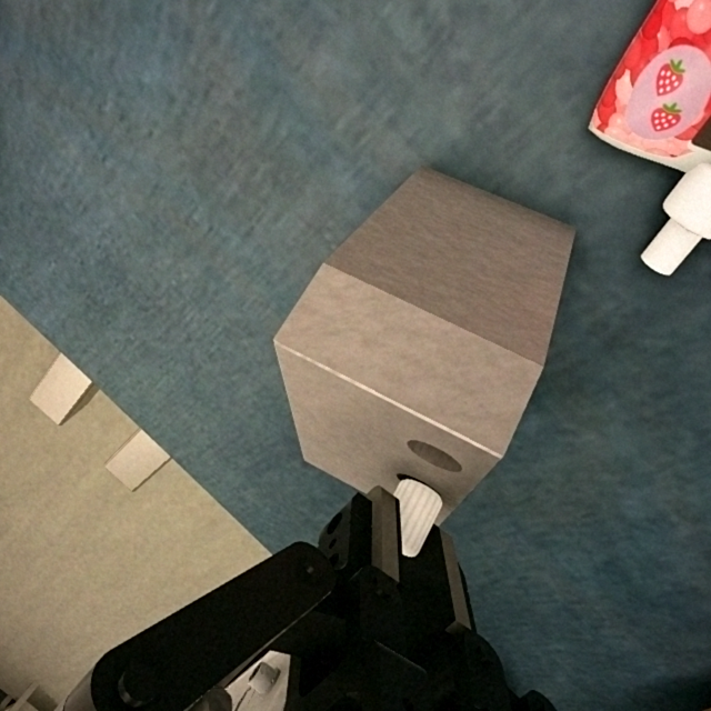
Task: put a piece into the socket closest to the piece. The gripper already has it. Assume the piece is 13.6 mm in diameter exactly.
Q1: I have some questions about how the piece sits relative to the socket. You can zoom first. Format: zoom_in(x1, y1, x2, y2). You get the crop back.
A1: zoom_in(360, 440, 480, 560)
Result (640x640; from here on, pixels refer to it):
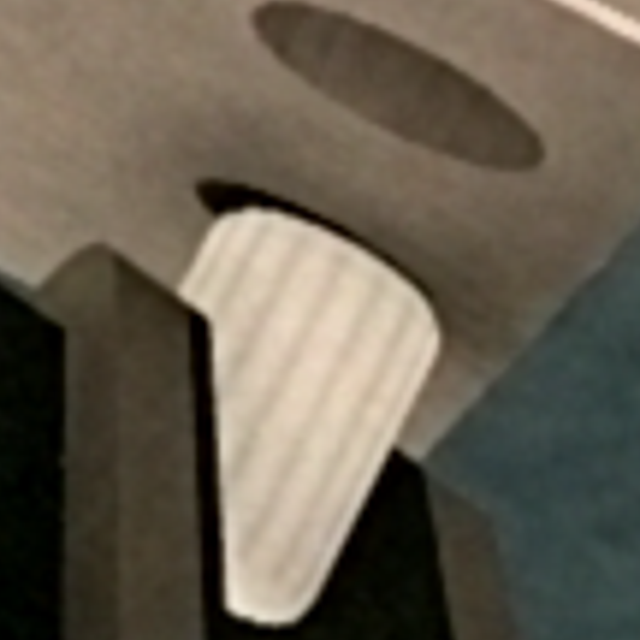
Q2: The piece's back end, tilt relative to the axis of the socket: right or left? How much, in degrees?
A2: left, 0.9°
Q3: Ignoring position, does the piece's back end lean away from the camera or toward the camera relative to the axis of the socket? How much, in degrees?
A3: toward, 2.2°
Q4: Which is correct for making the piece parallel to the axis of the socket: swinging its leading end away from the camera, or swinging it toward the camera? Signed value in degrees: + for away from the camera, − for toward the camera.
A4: -2.2
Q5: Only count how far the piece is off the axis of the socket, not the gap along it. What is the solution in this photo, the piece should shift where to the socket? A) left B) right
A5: A
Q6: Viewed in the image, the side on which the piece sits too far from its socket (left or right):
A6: Right
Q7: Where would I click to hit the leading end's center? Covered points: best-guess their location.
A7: (335, 265)
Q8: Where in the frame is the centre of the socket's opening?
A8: (312, 248)
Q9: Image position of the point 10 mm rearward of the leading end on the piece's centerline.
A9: (252, 427)
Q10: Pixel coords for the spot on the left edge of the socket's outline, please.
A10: (193, 185)
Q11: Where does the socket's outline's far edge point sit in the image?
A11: (299, 274)
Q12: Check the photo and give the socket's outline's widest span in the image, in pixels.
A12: 269 px
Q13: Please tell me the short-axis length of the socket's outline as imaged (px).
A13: 61 px
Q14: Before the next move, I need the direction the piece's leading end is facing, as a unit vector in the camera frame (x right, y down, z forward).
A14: [0.49, -0.78, 0.39]
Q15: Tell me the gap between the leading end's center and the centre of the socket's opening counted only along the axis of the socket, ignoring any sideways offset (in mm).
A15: 0.4 mm
